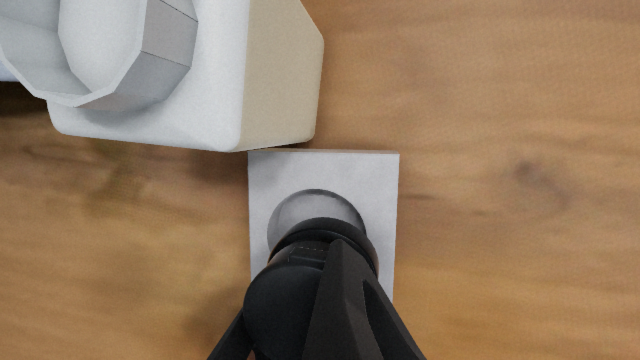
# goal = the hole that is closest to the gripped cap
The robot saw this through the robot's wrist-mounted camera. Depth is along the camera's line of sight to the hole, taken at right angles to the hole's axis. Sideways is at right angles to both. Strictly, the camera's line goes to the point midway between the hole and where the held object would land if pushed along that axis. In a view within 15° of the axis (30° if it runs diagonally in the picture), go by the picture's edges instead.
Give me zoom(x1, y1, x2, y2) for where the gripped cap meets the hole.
zoom(180, 120, 420, 360)
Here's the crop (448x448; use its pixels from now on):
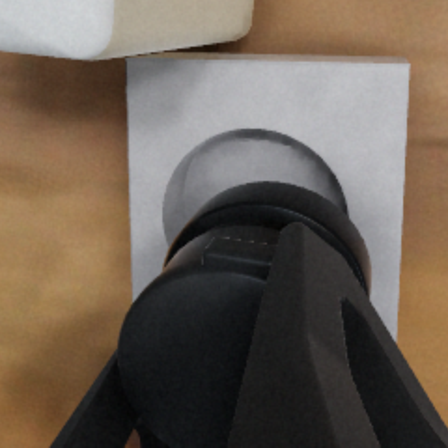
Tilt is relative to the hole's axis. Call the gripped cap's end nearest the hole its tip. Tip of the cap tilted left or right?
Left
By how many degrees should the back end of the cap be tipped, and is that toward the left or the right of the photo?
4°, toward the left.
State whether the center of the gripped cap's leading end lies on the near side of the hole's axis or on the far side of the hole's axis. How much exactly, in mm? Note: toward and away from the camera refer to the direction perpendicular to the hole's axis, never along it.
4.6 mm to the far side
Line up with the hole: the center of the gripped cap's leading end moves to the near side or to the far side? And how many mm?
4.6 mm to the near side
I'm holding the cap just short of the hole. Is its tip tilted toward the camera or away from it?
Toward the camera.
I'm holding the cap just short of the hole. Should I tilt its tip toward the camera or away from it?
Away from the camera.
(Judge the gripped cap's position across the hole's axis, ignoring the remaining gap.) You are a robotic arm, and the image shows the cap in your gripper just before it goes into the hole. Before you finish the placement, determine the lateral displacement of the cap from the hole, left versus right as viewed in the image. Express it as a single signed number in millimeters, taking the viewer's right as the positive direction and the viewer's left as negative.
+9.5 mm
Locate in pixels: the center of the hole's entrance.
(252, 221)
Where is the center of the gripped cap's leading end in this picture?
(272, 270)
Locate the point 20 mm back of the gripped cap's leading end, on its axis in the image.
(255, 324)
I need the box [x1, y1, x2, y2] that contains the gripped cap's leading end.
[179, 180, 371, 353]
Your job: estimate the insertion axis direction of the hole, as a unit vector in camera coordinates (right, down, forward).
[0.21, -0.15, 0.97]
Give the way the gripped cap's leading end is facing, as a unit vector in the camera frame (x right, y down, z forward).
[0.19, -0.26, 0.95]
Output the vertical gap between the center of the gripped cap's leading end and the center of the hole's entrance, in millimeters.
7.8
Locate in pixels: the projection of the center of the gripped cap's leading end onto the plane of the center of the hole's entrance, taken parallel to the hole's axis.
(278, 256)
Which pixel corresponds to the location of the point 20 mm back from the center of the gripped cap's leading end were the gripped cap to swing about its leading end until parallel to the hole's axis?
(253, 313)
